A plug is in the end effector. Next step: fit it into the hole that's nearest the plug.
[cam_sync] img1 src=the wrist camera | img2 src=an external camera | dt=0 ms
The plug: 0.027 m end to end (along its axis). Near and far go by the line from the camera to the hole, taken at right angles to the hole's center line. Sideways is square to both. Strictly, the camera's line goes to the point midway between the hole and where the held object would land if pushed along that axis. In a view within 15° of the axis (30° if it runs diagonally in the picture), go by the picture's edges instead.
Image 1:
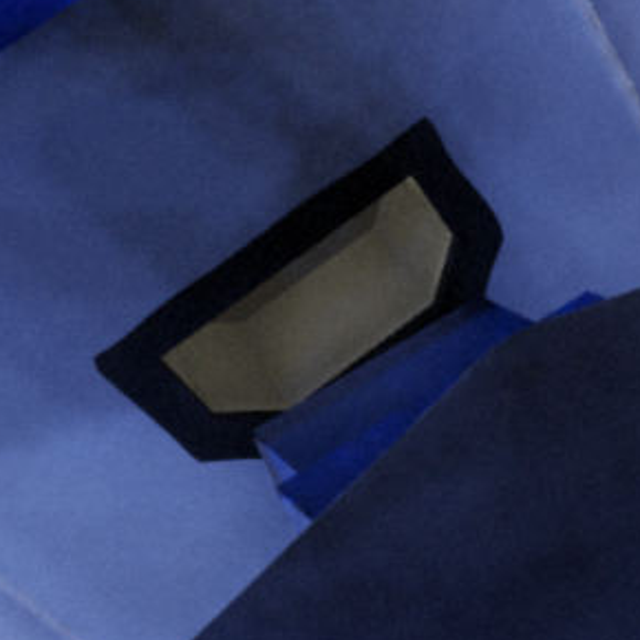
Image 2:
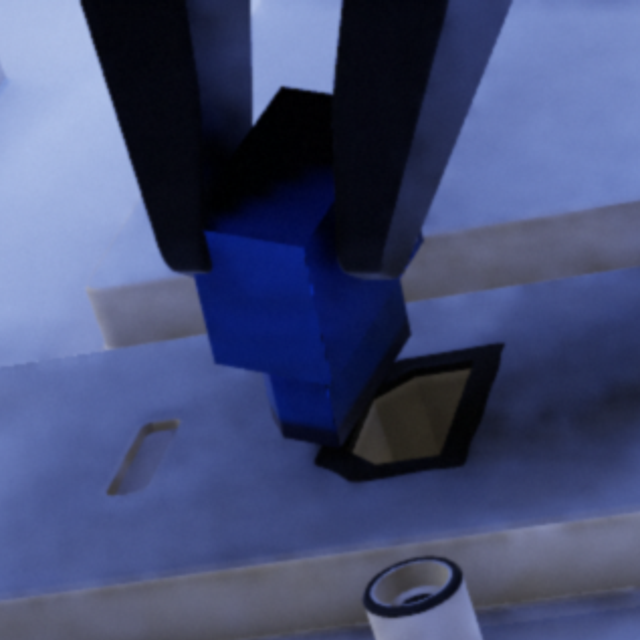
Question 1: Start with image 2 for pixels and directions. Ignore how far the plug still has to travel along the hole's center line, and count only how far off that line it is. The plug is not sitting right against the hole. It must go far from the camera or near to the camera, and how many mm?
Near to the camera, by 2.4 mm.

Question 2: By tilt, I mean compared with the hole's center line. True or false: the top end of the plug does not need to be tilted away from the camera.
False

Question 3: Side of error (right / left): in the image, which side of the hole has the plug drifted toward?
Left

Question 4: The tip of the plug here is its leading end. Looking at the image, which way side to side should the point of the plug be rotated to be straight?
Right
